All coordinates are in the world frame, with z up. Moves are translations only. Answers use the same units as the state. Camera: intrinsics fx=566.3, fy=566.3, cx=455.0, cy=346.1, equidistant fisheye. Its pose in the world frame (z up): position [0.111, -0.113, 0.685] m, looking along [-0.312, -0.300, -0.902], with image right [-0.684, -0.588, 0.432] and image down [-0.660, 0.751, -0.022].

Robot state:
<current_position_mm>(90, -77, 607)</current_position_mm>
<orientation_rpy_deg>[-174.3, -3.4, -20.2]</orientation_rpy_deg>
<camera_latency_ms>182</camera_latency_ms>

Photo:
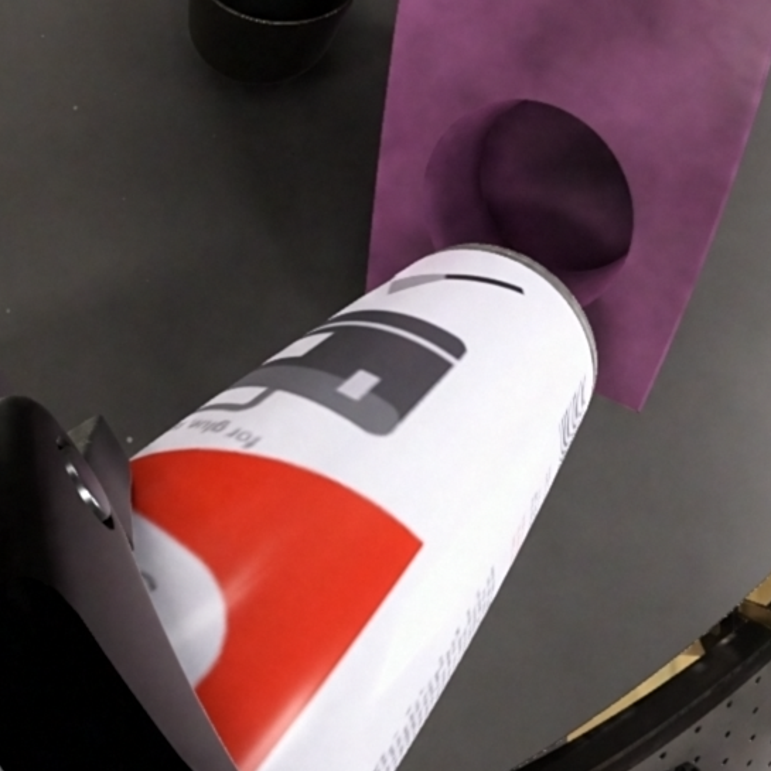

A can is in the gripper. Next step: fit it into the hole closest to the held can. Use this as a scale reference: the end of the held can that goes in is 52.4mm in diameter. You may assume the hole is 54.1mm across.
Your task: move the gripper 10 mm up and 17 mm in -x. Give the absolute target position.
(73, -77, 617)
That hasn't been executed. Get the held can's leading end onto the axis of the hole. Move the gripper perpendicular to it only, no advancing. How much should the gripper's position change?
(21, -14, 13)
